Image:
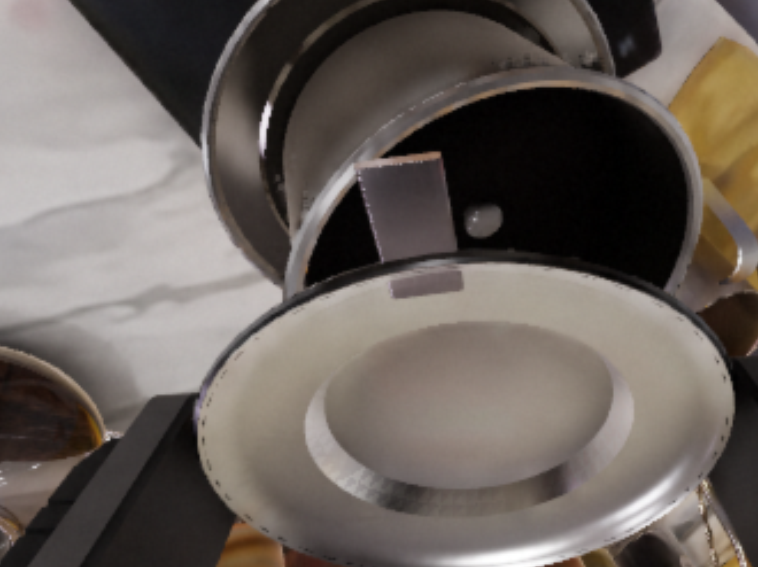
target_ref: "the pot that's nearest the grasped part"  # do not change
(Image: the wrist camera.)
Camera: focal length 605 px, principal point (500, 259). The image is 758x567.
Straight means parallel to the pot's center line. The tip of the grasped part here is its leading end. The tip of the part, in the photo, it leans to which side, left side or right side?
right
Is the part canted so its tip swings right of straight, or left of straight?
Right
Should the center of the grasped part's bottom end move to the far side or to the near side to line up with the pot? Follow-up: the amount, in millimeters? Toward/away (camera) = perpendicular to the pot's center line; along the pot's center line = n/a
near side, 0.6 mm
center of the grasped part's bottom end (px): (470, 402)
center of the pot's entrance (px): (517, 288)
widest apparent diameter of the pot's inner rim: 425 px
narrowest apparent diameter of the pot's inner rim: 299 px
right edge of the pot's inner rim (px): (694, 191)
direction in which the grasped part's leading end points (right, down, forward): [-0.08, -0.64, 0.77]
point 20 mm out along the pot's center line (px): (571, 372)
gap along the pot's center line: 15.5 mm
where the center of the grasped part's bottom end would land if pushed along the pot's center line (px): (439, 333)
